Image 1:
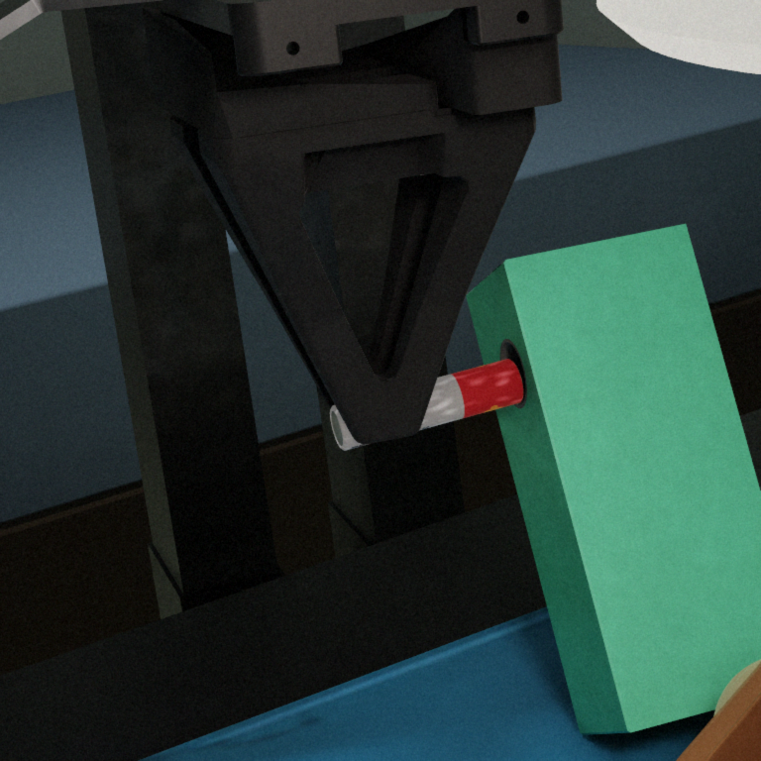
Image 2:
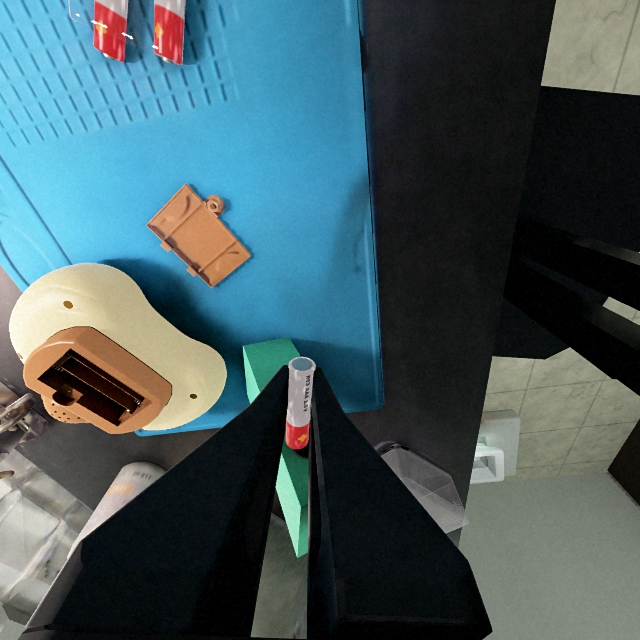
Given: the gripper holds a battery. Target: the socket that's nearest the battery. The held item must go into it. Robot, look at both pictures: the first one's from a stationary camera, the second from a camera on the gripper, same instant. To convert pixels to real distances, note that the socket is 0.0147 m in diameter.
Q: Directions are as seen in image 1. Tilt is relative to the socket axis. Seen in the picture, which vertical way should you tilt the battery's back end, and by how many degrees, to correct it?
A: Up, 3°
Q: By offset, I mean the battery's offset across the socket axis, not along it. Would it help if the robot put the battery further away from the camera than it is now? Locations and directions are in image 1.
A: Yes
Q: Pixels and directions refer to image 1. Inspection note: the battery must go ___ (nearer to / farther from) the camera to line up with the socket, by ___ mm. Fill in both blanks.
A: Farther from, 5.2 mm
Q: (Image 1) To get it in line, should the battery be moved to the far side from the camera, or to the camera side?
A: To the far side from the camera, 5.2 mm.
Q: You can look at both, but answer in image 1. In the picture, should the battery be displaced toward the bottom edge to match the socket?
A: No
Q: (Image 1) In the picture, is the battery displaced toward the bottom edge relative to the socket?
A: Yes
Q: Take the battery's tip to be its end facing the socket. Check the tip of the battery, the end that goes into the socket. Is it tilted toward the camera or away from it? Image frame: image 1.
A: Toward the camera
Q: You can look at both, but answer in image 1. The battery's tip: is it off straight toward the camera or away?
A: Toward, by 2°.
